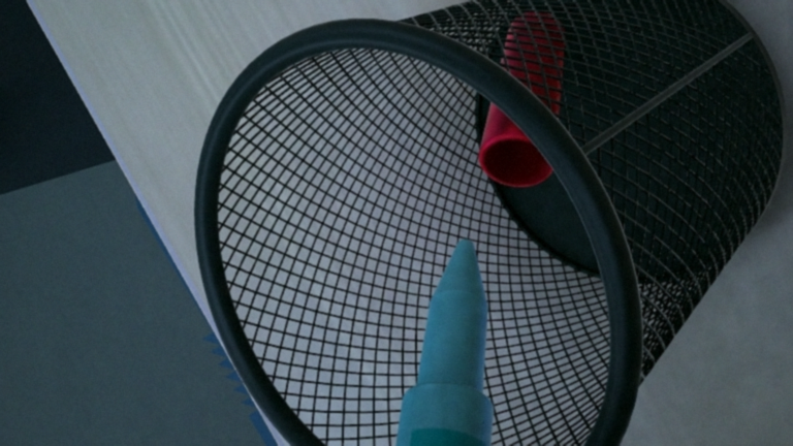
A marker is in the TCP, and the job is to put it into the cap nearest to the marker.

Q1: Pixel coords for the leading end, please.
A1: (465, 242)
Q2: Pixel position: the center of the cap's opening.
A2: (516, 162)
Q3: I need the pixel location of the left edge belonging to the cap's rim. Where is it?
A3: (484, 157)
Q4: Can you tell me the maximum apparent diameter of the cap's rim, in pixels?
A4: 64 px
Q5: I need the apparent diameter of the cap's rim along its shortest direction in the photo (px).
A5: 44 px
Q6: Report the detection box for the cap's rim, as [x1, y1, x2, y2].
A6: [484, 139, 548, 184]
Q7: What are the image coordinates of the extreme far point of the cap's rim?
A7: (511, 183)
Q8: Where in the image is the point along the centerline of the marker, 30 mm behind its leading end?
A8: (450, 376)
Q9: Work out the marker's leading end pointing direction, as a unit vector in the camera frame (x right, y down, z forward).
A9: [0.13, -0.79, 0.60]
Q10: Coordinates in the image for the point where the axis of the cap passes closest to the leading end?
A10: (500, 257)
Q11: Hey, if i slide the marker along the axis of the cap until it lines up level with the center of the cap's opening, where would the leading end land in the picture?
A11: (483, 148)
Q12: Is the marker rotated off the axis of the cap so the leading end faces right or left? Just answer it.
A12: Left
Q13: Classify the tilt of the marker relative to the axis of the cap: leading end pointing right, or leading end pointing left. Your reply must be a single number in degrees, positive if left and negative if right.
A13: 4
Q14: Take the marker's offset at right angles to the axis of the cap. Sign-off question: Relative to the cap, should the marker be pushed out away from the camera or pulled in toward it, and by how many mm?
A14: Out away from the camera, 2.7 mm
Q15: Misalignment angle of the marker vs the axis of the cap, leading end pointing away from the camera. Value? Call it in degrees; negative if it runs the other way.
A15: -1
